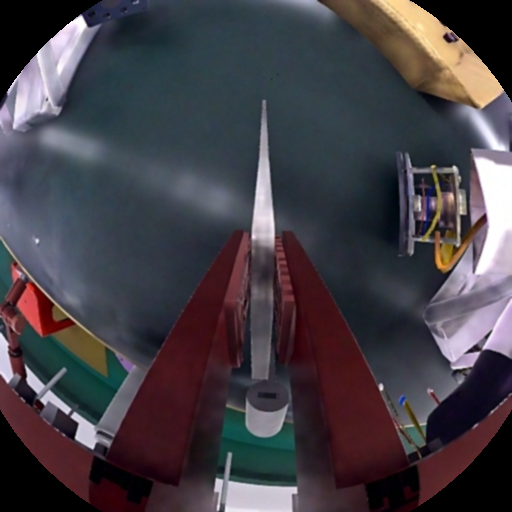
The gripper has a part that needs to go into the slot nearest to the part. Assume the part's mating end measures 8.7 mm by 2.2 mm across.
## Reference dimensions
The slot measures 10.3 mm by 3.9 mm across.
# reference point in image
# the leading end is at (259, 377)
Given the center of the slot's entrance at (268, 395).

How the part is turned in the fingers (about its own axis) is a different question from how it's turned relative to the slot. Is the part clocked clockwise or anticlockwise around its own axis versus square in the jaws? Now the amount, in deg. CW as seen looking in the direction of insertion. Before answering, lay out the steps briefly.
Across its leading end, its midline runs from (251, 377) to (268, 378)
Square in the fingers, that would run from (251, 377) to (268, 377)
So it's rolled about 2° clockwise
=> Clockwise, 2 degrees

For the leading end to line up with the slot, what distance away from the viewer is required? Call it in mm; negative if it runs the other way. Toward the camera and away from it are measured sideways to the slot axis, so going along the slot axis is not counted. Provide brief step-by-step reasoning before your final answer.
Leading end at (259, 377), slot at (268, 395)
Gap along the axis ≈ 12.6 mm
Pushed straight in, it lands at (258, 391)
Its miss has a component of 2.9 px away from the viewer
Scale that way ≈ 1.33 px/mm
Offset = 2.9 / 1.33 = 2.2 mm
=> -2.2

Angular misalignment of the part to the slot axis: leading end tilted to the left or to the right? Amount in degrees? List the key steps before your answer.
Leading end at (259, 377)
50 mm back along its center line: (263, 295)
If it were straight, that would be at (266, 293)
The difference has a component of 3.5 px to the left
At about 2.48 px/mm, that's 3.5 / 2.48 = 1.4 mm
Its back end leans asin(1.4 / 50) = 2° that way, so its leading end points to the right
=> Right, 2 degrees

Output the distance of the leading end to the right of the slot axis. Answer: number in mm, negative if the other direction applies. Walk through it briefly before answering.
Leading end at (259, 377), slot at (268, 395)
Gap along the axis ≈ 12.6 mm
Pushed straight in, it lands at (258, 391)
Its miss has a component of 10.0 px to the left
Scale that way ≈ 1.8 px/mm
Offset = 10.0 / 1.8 = 5.6 mm
=> -5.6

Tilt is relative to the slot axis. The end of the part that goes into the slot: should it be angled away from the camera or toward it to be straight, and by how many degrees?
Toward the camera, 2°

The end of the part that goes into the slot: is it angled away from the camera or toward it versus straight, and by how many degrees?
Away from the camera, 2°
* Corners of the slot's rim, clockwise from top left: (259, 392), (277, 393), (277, 398), (258, 397)
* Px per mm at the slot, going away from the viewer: 1.3
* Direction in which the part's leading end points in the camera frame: [-0.02, 0.96, 0.28]
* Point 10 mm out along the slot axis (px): (269, 384)
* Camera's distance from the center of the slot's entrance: 12.3 cm
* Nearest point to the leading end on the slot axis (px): (270, 381)
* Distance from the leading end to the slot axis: 6.0 mm
